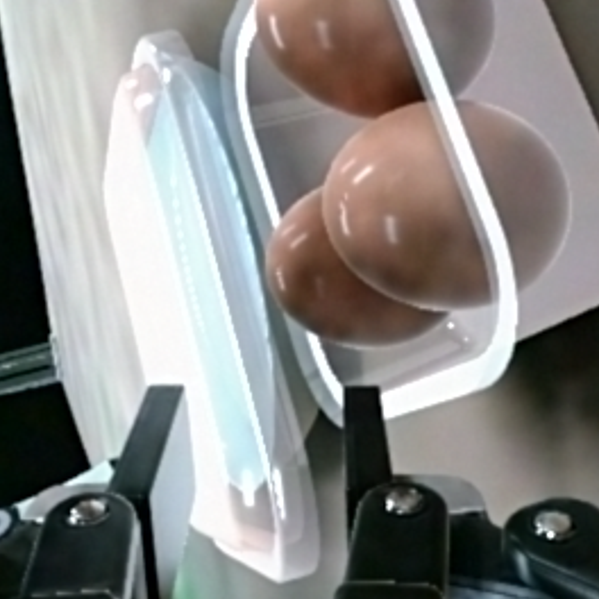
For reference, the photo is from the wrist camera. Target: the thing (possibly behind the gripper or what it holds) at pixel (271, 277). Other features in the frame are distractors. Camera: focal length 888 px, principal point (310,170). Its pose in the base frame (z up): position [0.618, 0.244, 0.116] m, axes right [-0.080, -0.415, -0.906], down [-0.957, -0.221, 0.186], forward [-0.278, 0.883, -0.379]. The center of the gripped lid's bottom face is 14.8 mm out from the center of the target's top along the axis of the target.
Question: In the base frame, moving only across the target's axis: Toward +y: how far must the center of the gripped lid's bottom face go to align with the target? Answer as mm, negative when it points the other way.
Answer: -1

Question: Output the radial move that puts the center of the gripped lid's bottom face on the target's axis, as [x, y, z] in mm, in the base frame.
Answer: [4.5, -1.1, 0.0]

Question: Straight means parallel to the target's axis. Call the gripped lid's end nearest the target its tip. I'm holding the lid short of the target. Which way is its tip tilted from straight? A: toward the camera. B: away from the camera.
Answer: A

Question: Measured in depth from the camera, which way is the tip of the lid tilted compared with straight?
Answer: Toward the camera

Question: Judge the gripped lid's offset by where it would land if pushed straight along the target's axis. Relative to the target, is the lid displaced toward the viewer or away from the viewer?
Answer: Away from the viewer

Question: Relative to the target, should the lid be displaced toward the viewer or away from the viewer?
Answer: Toward the viewer

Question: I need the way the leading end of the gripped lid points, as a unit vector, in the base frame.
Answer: [0.03, -0.06, -1.00]

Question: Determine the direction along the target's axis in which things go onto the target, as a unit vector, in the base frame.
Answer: [0.00, 0.00, -1.00]

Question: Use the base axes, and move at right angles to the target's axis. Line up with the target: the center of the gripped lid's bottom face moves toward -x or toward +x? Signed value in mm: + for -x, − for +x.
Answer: -4
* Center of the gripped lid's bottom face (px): (208,311)
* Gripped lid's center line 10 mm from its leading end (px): (163,322)
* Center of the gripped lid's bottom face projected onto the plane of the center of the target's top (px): (272,294)
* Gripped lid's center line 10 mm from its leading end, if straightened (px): (164,322)
